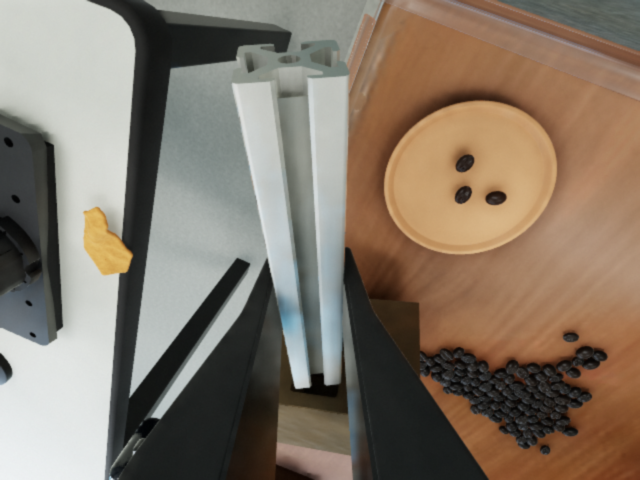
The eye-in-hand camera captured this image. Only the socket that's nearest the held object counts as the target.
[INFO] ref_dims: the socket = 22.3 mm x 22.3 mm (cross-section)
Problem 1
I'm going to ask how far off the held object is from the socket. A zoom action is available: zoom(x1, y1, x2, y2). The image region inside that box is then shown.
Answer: zoom(220, 250, 420, 450)
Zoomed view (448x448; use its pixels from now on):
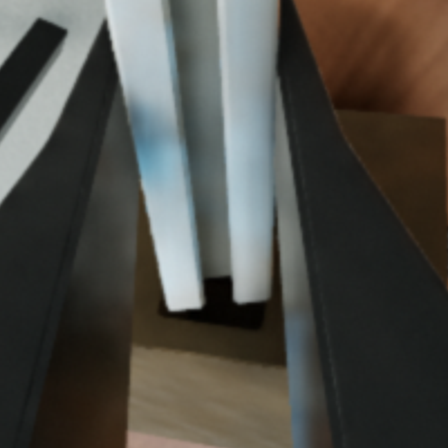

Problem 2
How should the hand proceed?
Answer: Swing the held object's back end 3.5 deg left and 6.2 deg farther from the camera, pivoting on its leading end. Twist it 16.7 deg clockwise, as seen from its back end. Then guide it straight in.

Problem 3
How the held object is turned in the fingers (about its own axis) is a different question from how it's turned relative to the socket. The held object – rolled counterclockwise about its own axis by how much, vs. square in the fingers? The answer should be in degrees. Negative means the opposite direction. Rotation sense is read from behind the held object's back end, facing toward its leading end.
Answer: 6.0
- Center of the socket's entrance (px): [218, 273]
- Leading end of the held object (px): [214, 254]
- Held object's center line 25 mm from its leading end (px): [209, 194]
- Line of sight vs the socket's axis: 30.1 deg
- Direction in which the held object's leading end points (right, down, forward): [0.03, 0.70, 0.71]
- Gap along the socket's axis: 7.5 mm
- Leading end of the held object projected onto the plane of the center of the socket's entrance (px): [219, 273]
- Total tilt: 7.2 deg
